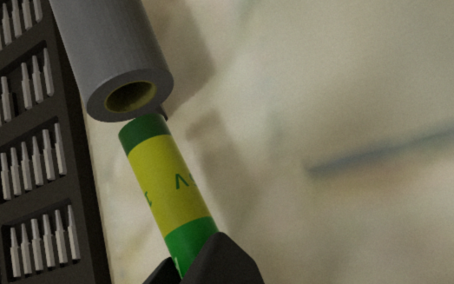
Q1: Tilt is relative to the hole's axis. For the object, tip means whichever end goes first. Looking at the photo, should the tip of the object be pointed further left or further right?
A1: It should be pointed further right.

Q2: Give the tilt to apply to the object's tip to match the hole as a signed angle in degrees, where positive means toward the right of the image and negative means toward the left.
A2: +4°

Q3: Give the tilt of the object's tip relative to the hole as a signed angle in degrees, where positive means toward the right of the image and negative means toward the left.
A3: -4°

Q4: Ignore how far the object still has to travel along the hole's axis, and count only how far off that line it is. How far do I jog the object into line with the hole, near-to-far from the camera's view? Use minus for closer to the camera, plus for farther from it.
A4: +2 mm
